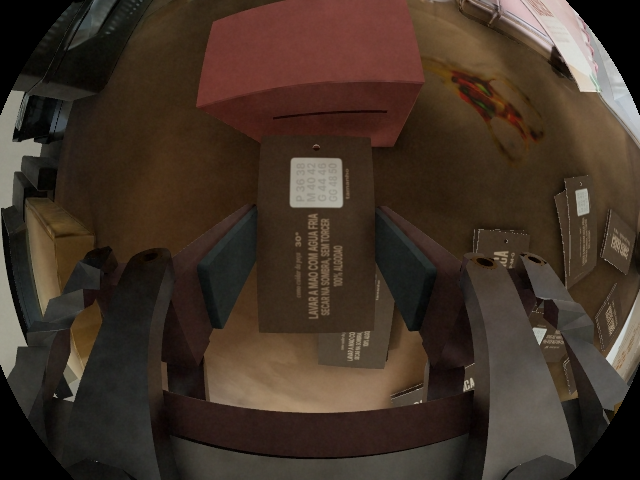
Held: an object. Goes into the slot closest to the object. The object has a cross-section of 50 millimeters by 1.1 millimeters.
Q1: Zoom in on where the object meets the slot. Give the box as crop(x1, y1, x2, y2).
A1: crop(100, 50, 490, 440)
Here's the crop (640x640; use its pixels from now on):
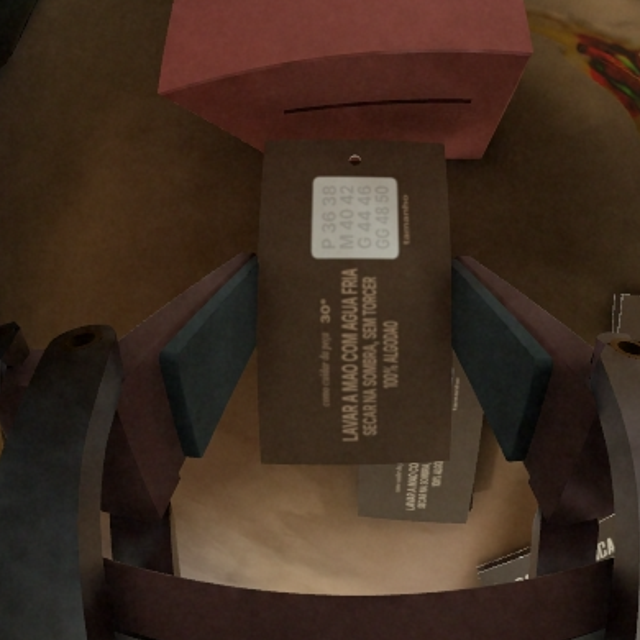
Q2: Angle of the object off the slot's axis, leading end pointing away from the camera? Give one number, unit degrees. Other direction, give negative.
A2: 10.2
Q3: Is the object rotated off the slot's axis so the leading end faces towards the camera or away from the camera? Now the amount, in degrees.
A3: 10.2° away
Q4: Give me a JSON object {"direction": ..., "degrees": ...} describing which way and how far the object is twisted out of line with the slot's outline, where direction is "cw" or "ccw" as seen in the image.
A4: {"direction": "cw", "degrees": 13.0}
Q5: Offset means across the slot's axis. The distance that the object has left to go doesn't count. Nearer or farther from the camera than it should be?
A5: farther
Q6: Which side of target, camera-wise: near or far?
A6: Far.
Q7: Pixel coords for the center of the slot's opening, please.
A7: (373, 103)
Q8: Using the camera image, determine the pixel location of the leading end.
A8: (355, 140)
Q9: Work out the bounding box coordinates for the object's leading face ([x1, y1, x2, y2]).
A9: [264, 141, 444, 145]
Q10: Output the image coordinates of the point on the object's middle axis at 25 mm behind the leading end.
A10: (355, 225)
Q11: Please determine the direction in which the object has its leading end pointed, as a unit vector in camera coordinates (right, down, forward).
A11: [0.00, -1.00, 0.04]
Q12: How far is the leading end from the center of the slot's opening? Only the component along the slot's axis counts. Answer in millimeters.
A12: 9 mm
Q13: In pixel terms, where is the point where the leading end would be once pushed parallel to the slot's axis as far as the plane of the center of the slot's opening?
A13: (354, 110)
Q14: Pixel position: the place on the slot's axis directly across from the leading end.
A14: (374, 133)
